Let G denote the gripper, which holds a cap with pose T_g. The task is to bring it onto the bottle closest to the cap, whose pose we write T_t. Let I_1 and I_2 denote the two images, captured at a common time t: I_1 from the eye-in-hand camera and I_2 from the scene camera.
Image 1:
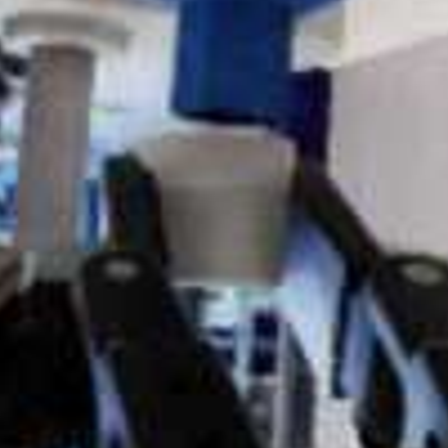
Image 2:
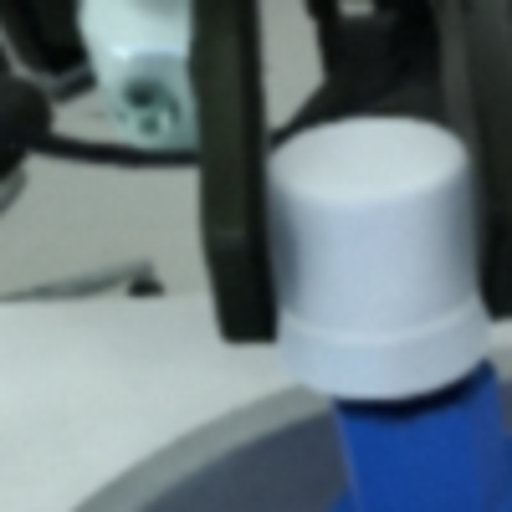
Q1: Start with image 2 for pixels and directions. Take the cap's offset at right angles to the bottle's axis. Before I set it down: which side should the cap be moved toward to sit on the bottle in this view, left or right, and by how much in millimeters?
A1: Right, 2 millimeters
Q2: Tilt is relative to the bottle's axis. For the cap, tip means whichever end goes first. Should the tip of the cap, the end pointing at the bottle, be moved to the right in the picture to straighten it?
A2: Yes
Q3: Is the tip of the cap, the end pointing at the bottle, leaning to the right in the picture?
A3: No
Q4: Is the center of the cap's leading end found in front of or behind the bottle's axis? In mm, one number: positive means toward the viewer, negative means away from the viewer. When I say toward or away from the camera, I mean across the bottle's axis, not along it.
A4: -2
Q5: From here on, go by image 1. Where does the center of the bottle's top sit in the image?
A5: (228, 118)
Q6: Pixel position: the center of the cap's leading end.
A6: (213, 142)
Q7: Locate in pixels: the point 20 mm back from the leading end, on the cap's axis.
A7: (214, 267)
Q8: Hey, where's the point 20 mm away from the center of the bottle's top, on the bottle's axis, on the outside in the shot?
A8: (219, 240)
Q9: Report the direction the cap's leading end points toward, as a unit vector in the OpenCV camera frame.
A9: [0.03, -0.98, 0.19]
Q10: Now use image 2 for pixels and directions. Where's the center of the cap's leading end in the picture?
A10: (384, 339)
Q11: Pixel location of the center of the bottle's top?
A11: (410, 374)
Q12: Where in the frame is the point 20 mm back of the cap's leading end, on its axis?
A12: (369, 179)
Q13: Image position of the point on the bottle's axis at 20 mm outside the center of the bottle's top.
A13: (384, 222)
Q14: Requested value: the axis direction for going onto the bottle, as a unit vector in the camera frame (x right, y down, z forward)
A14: [0.11, 0.77, 0.62]
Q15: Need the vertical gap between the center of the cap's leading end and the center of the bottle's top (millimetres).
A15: 4 mm
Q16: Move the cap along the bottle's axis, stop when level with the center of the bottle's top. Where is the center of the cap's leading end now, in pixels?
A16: (389, 370)
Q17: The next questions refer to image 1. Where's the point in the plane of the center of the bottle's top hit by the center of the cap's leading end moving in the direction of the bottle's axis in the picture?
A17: (215, 116)
